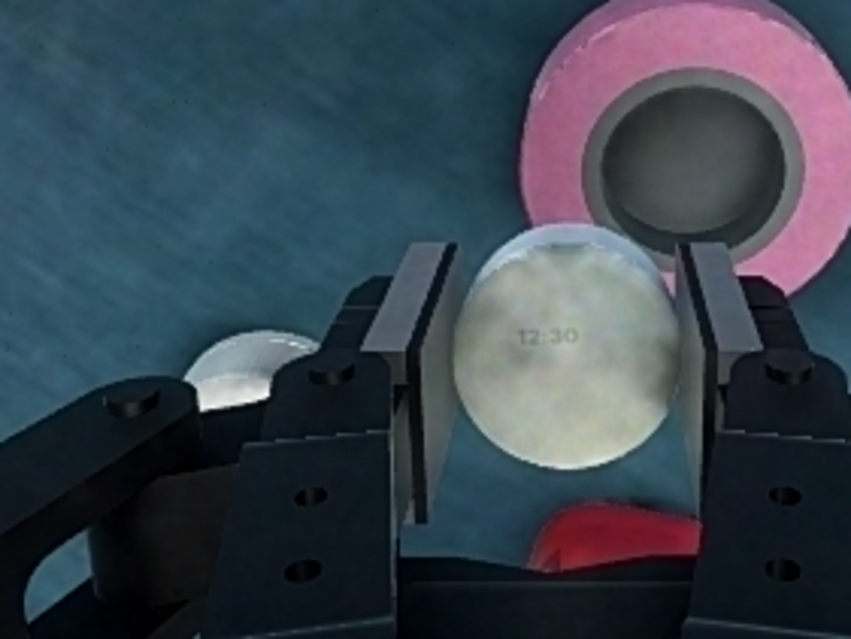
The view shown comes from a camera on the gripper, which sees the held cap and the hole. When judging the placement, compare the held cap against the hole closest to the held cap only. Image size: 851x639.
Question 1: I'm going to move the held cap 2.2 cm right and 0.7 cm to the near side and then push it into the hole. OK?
Not yet. Swing the held cap's rear end 16 degrees to the far side, pivoting on its leading end. Then make that move, and push it straight in.
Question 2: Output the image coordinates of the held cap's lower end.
(570,326)
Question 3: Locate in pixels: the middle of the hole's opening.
(692,174)
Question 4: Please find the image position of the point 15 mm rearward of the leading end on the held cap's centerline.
(567,354)
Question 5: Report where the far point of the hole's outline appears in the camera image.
(697,257)
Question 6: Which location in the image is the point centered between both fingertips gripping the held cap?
(568,324)
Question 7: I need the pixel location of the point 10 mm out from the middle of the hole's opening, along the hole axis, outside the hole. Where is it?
(697,197)
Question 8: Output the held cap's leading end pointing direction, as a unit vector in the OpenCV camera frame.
[-0.01, -0.09, 1.00]
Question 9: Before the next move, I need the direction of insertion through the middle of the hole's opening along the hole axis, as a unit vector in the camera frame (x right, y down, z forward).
[-0.01, -0.36, 0.93]
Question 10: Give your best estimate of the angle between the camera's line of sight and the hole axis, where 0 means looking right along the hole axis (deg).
23 degrees
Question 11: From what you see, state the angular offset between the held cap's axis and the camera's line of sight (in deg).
15 degrees
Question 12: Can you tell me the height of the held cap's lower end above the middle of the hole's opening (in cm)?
3.8 cm
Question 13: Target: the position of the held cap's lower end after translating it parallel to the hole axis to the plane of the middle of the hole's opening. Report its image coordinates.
(575,219)
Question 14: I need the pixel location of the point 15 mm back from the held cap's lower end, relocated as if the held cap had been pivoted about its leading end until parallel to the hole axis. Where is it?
(567,382)
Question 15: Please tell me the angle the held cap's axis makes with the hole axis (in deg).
16 degrees
